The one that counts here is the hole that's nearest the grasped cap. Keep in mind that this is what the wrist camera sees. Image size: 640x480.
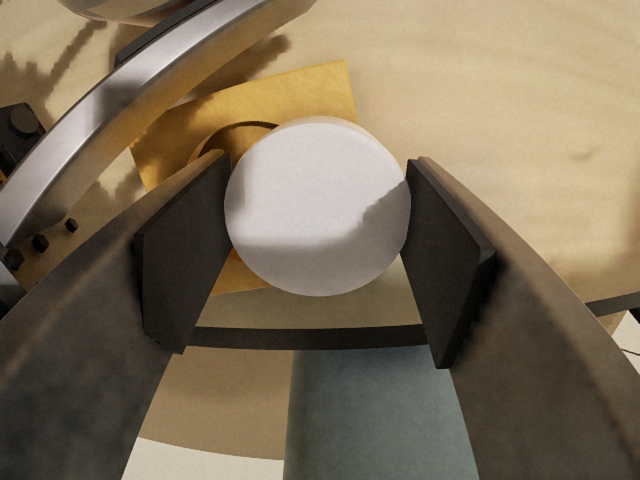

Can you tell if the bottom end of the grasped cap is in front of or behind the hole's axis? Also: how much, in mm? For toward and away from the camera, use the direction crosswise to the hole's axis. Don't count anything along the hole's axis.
in front, 9 mm
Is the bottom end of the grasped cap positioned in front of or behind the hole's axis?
in front
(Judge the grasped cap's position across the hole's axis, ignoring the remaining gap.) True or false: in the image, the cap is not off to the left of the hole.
True
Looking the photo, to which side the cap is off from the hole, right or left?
Right
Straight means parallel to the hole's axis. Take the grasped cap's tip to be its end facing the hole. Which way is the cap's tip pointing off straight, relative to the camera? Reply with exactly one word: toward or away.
away
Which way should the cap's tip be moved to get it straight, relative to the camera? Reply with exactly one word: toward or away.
toward
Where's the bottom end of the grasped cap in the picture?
[318, 196]
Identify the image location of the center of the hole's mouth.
[255, 199]
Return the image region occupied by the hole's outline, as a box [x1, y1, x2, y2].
[182, 121, 335, 265]
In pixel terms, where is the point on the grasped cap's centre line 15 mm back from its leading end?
[317, 213]
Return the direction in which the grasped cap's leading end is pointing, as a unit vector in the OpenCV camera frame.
[0.01, -0.45, 0.89]
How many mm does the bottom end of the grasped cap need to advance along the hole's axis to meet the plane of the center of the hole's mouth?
3 mm
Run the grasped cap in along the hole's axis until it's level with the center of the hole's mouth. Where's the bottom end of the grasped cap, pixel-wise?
[318, 192]
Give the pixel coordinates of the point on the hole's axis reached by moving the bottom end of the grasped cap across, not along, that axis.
[253, 203]
